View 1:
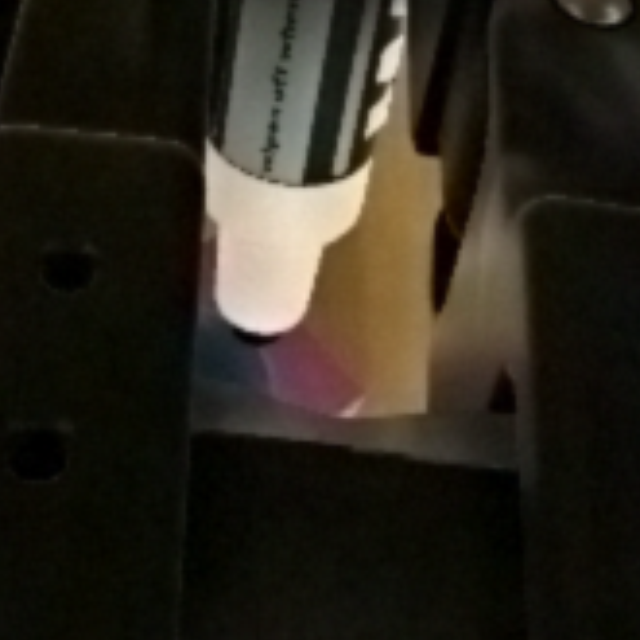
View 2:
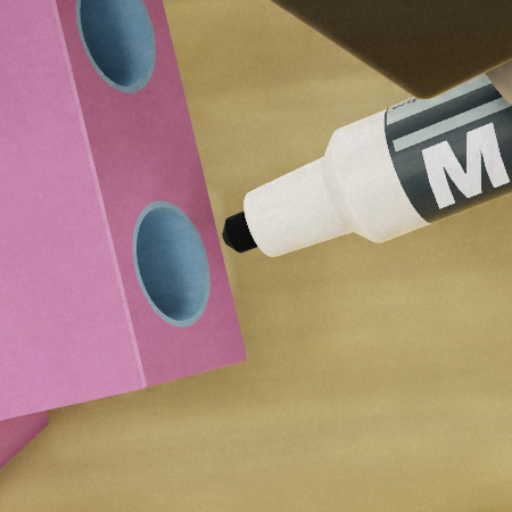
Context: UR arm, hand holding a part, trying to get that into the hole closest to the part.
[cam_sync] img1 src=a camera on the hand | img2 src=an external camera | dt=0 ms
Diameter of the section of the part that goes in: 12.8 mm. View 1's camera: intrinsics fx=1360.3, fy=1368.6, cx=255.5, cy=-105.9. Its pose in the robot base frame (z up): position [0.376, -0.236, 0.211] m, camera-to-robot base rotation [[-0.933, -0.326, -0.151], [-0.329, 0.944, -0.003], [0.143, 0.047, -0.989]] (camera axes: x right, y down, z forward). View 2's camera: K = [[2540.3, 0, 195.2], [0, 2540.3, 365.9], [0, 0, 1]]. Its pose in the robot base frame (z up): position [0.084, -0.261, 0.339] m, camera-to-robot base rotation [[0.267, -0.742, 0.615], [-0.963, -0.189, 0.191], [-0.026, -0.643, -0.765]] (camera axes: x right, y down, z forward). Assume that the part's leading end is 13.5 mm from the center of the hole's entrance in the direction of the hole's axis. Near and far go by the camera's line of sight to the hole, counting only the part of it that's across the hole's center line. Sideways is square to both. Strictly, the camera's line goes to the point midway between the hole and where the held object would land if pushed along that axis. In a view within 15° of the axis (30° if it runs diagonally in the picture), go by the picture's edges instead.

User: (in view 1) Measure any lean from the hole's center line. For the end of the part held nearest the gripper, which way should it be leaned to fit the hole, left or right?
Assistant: right

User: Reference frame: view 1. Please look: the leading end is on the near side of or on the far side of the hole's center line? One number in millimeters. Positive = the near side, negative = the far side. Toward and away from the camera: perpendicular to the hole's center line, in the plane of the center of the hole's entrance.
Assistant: 3

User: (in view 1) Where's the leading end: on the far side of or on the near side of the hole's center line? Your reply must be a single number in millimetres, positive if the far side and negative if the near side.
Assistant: -3

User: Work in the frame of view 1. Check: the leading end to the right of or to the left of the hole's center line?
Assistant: right

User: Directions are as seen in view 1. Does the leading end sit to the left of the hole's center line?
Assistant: no
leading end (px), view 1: (254, 335)
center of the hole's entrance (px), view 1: (201, 371)
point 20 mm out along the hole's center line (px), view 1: (259, 268)
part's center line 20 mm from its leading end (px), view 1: (276, 206)
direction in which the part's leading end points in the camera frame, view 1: [-0.12, 0.86, 0.50]
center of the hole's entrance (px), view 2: (172, 263)
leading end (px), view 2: (225, 238)
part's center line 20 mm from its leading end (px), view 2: (343, 192)
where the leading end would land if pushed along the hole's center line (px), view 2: (155, 256)
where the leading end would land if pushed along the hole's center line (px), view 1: (215, 403)
